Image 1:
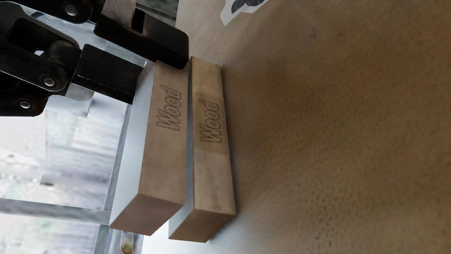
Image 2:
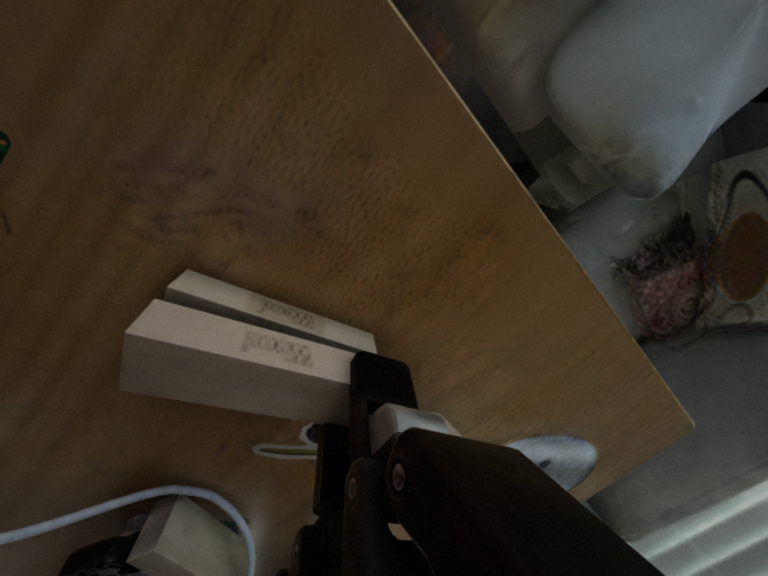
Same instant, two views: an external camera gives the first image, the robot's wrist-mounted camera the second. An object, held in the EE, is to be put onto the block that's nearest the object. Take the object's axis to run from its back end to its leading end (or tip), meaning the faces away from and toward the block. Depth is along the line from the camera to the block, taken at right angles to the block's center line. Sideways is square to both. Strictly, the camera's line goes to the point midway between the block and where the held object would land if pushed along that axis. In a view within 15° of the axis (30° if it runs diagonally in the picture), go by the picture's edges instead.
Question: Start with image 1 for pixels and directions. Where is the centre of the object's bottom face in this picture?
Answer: [172, 133]
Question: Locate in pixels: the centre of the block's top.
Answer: [180, 135]
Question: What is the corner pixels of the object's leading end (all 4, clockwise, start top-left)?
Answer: [189, 56], [185, 205], [150, 236], [164, 90]
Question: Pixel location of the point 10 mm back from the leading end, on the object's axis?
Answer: [149, 124]
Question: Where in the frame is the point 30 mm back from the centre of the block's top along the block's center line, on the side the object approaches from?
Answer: [102, 117]
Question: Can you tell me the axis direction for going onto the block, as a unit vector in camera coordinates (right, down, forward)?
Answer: [0.89, 0.23, 0.39]
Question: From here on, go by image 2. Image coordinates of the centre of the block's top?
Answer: [273, 350]
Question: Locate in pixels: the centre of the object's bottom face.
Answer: [272, 356]
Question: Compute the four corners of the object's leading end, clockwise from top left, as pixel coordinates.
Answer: [154, 297], [381, 359], [354, 397], [146, 352]
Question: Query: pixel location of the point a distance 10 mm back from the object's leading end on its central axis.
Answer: [266, 379]
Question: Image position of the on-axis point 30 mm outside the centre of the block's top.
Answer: [253, 419]
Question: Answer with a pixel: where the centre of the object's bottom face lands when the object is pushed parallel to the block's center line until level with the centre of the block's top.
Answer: [274, 350]
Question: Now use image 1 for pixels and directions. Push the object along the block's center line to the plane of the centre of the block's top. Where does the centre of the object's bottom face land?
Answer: [180, 135]
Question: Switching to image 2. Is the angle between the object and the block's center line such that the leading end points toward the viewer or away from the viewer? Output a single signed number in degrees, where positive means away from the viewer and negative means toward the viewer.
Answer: -8
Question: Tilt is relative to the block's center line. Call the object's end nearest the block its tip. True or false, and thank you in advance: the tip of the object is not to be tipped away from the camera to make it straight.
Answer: False
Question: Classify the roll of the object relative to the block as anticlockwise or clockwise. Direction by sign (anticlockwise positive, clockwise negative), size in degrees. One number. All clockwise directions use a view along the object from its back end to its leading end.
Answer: 1
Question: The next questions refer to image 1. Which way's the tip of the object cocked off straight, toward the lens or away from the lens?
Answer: Away
